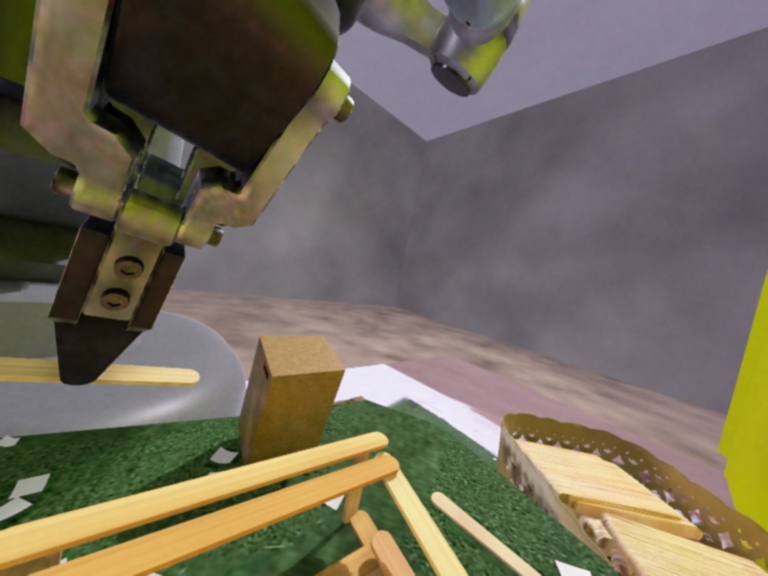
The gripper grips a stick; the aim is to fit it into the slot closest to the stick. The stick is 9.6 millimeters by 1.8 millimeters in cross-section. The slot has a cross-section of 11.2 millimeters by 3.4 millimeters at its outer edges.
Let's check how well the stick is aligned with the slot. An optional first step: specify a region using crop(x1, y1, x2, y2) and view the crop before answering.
crop(70, 250, 300, 480)
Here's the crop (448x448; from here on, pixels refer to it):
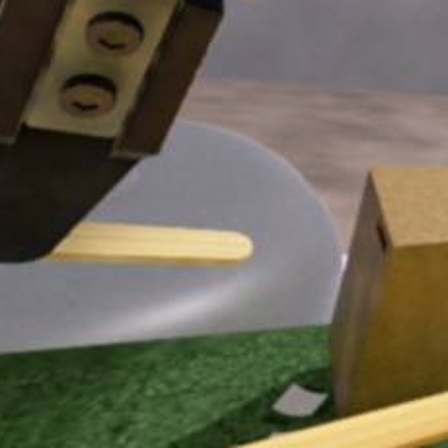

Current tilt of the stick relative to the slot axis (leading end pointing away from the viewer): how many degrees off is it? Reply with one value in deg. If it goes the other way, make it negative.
9

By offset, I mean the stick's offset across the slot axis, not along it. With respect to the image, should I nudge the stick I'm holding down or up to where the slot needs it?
up

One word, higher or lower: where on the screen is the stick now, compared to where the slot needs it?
lower

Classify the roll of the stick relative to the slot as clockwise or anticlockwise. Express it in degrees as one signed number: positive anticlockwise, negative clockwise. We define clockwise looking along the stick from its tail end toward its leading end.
3

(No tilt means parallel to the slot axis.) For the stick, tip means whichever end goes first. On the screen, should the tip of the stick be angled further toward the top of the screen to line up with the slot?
Yes

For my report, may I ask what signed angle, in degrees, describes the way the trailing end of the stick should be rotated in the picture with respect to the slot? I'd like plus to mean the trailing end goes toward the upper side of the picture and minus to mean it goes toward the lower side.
-8°

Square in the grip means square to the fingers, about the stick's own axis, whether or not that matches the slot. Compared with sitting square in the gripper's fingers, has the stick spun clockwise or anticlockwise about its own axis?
Anticlockwise
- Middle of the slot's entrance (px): x=381, y=234
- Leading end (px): x=251, y=249
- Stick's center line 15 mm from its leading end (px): x=165, y=245
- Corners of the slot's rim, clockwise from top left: x=378, y=215, x=387, y=244, x=384, y=255, x=375, y=226
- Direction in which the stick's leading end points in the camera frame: [0.68, 0.29, 0.68]
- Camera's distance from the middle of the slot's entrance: 14.5 cm
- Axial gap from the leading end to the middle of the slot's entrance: 26.6 mm
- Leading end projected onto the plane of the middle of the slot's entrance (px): x=379, y=238
